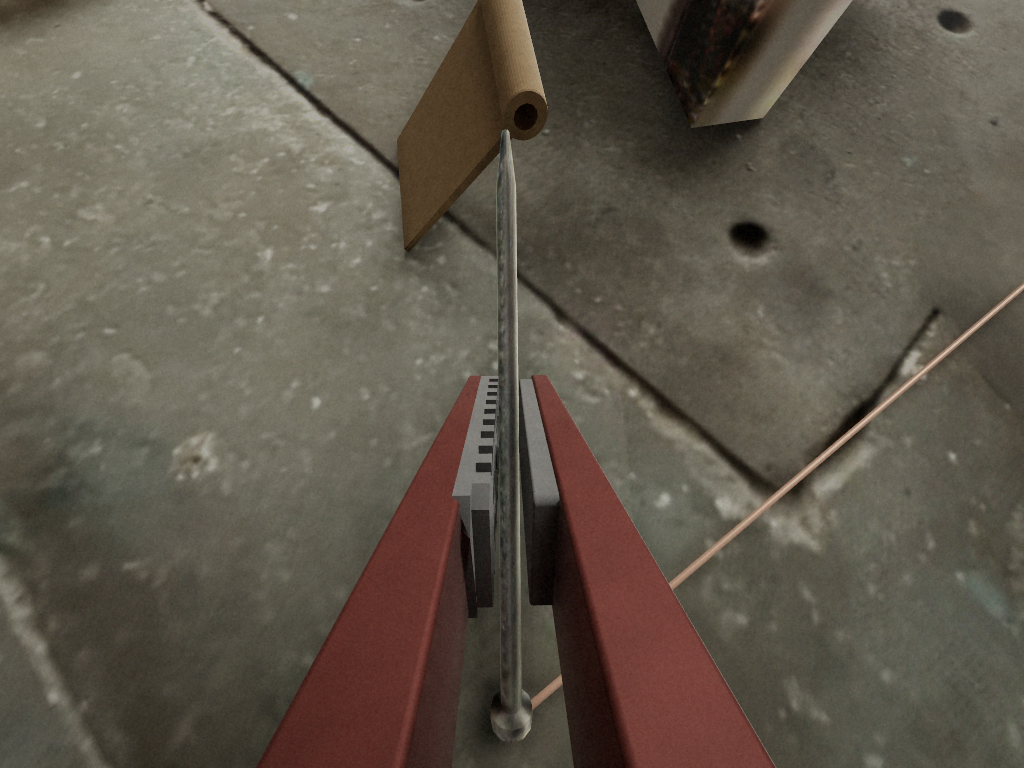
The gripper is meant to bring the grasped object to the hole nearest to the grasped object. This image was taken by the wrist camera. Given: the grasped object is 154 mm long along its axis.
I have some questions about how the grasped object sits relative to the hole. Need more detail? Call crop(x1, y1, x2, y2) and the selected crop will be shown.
crop(390, 100, 540, 250)
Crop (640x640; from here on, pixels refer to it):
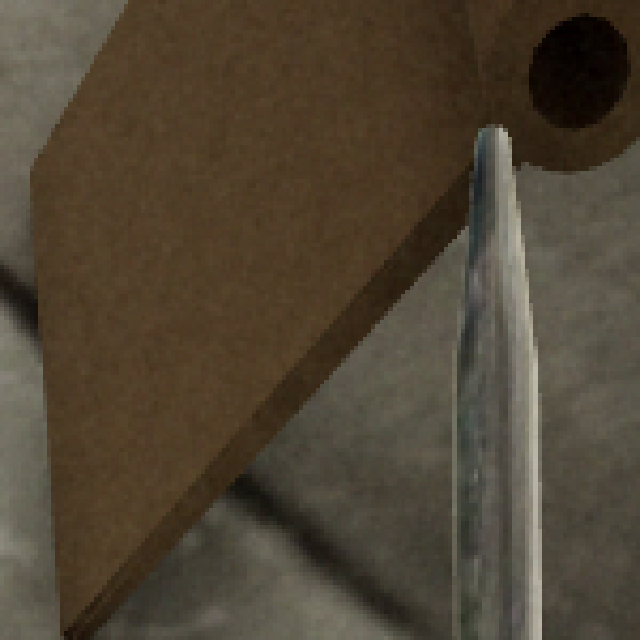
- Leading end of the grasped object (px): (492, 139)
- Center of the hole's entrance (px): (579, 74)
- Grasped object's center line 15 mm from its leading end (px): (495, 386)
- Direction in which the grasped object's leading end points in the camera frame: [-0.01, -1.00, -0.01]
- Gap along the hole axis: 4.4 mm
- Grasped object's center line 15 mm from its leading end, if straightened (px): (529, 333)
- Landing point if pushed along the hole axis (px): (482, 86)
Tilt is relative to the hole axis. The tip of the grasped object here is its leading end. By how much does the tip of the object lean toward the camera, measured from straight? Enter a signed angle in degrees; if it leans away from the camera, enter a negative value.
13°
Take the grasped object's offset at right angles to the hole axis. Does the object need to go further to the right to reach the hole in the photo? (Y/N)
Y
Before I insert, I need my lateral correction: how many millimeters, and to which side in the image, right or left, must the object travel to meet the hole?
5.9 mm, right
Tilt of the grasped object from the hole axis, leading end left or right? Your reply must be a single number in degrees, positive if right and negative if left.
11
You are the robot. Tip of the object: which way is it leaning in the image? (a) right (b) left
a
